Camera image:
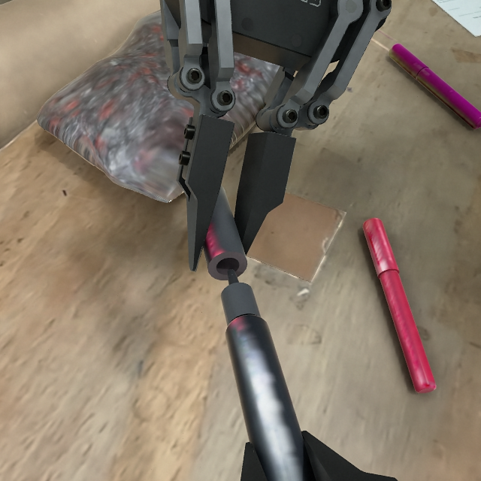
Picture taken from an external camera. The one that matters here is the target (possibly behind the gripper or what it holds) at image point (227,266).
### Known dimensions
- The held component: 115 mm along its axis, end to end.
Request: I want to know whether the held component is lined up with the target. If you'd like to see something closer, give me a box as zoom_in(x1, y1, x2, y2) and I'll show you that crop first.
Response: zoom_in(180, 240, 290, 350)
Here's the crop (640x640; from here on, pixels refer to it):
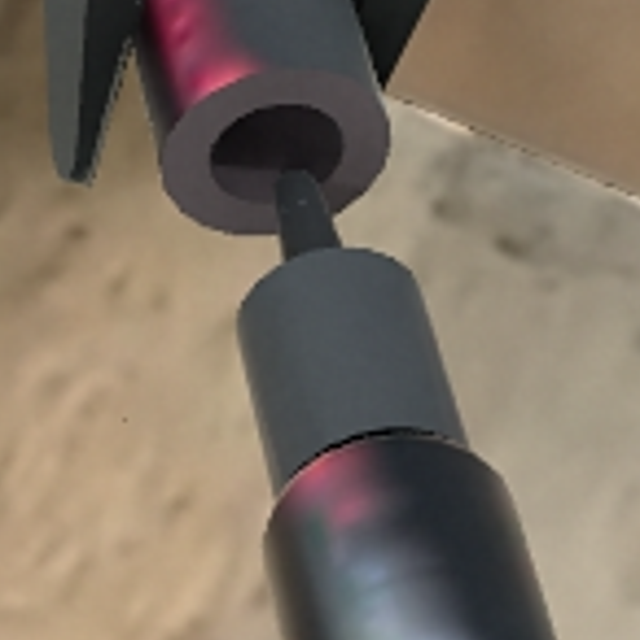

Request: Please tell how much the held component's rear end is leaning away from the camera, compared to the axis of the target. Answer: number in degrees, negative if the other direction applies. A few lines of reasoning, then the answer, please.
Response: Leading end at [293, 183]
30 mm back along its center line: [388, 533]
If it were straight, that would be at [394, 551]
The difference has a component of 18.6 px closer to the camera
At about 10.55 px/mm, that's 18.6 / 10.55 = 1.8 mm
Its rear end leans asin(1.8 / 30) = 3° that way, so its leading end points farther from the camera
Answer: -3
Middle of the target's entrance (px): [276, 154]
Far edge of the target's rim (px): [289, 200]
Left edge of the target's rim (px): [209, 172]
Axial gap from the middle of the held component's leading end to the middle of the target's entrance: 3.1 mm
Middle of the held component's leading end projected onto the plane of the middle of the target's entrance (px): [284, 151]
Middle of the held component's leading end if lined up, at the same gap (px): [285, 186]
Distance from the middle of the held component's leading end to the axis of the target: 0.5 mm
